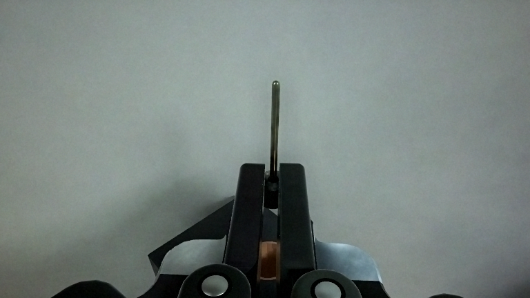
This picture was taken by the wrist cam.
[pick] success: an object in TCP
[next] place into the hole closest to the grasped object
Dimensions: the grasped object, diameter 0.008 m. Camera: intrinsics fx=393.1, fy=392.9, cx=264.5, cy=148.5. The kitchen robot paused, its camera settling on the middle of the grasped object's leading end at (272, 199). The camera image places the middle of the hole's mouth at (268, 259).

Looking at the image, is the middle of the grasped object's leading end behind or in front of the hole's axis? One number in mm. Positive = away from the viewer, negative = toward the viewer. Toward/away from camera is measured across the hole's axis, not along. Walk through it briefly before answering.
Leading end at (272, 199), hole at (268, 259)
Gap along the axis ≈ 16.7 mm
Pushed straight in, it lands at (274, 237)
Its miss has a component of 21.8 px away from the viewer
Scale that way ≈ 2.74 px/mm
Offset = 21.8 / 2.74 = 8.0 mm
So: +8.0

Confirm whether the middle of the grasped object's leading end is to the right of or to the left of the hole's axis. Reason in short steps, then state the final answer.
Leading end at (272, 199), hole at (268, 259)
Gap along the axis ≈ 16.7 mm
Pushed straight in, it lands at (274, 237)
Its miss has a component of 7.3 px to the right
Scale that way ≈ 3.35 px/mm
Offset = 7.3 / 3.35 = 2.2 mm
So: right
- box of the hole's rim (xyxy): [247, 243, 289, 278]
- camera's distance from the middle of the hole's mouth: 11.9 cm
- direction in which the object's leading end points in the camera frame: [-0.01, 0.73, 0.68]
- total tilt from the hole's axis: 6°
